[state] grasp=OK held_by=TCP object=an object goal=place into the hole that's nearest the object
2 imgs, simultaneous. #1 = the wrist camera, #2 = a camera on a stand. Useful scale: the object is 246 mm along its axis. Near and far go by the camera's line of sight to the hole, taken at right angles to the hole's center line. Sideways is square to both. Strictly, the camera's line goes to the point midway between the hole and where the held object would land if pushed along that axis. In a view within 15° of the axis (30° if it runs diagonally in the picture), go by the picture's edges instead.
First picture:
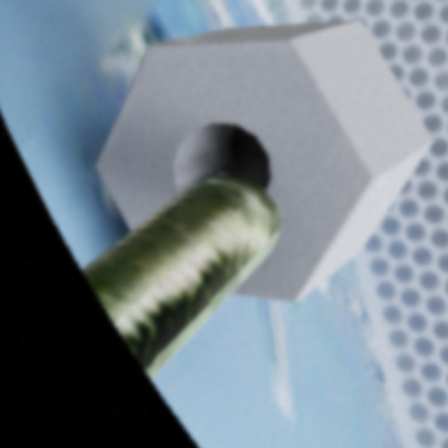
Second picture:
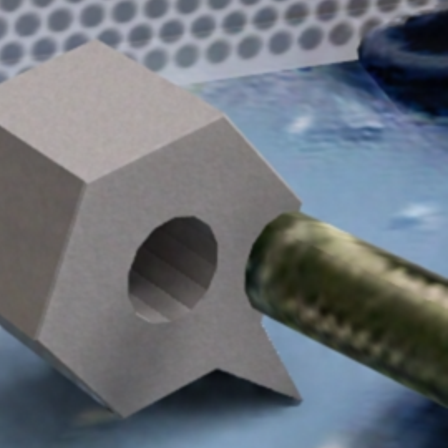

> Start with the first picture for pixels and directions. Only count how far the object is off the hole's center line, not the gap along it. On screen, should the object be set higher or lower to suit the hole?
higher
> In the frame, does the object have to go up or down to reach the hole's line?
It has to go up in the frame.
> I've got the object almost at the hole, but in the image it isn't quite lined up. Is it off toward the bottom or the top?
bottom
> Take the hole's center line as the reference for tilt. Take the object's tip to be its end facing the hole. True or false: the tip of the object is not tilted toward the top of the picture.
False
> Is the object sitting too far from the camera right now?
No
